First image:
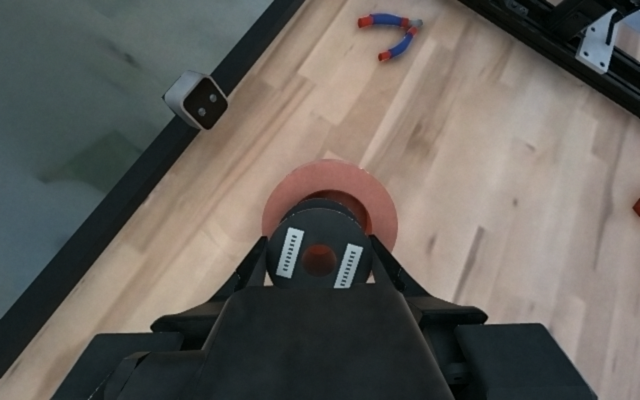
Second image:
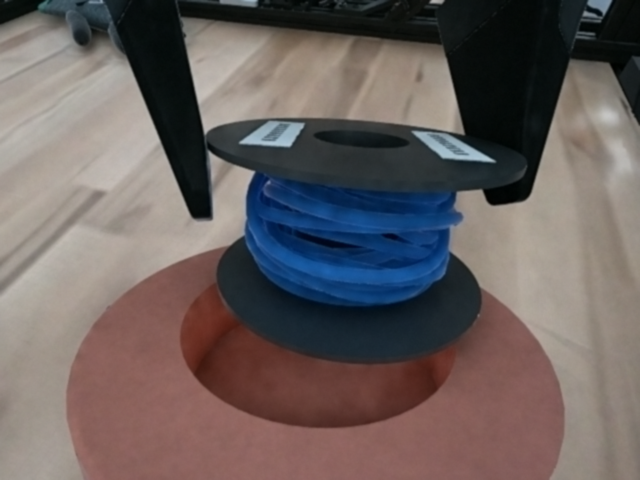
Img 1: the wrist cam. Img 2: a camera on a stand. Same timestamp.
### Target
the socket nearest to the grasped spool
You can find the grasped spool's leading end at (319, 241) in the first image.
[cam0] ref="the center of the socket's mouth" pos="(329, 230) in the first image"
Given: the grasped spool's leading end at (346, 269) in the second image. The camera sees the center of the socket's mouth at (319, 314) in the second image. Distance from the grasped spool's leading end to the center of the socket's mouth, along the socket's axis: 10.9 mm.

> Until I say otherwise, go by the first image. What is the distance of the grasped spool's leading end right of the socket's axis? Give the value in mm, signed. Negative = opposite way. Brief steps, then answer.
Leading end at (319, 241), socket at (329, 230)
Gap along the axis ≈ 10.9 mm
Pushed straight in, it lands at (319, 235)
Its miss has a component of 10.2 px left
Scale that way ≈ 1.17 px/mm
Offset = 10.2 / 1.17 = 8.7 mm
=> -8.7

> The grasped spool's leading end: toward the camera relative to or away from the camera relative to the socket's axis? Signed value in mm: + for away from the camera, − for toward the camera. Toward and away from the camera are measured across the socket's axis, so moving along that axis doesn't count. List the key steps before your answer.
The first image: leading end at (319, 241), socket at (329, 230)
The second image: leading end at (346, 269), socket at (319, 314)
Let g be the gap along the axis, d the offset away from the first image's camera, and s the offset to the right in the first image
s ≈ -8.7 mm
In the first image it looks 7.5 mm out along the axis: 0.38 g + 0.92 d + 0.05 s = 7.5
In the second image it looks 12.7 mm out along the axis: 0.83 g + 0.54 d - 0.17 s = 12.7
Solving: g = 10.8 mm, d = 4.2 mm
=> 4.2

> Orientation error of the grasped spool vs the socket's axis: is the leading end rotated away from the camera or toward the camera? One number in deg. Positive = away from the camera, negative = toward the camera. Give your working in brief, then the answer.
If it were straight, the grasped spool would be seen about 24° from end-on
It's seen about 21° from end-on
Its back end leans 24 - 21 = 3° toward the camera, so its leading end points away from the camera
=> 3
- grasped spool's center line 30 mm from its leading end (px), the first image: (319, 256)
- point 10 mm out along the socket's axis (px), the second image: (321, 282)
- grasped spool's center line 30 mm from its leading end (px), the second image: (358, 165)
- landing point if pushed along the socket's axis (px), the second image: (343, 302)

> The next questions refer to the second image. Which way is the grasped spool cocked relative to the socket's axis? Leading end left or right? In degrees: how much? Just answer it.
left, 1°

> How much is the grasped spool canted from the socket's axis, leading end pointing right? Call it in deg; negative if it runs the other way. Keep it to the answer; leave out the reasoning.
-1

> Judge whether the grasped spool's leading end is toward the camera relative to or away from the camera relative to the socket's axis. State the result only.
away

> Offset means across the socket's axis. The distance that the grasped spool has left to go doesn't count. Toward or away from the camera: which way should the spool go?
Toward the camera
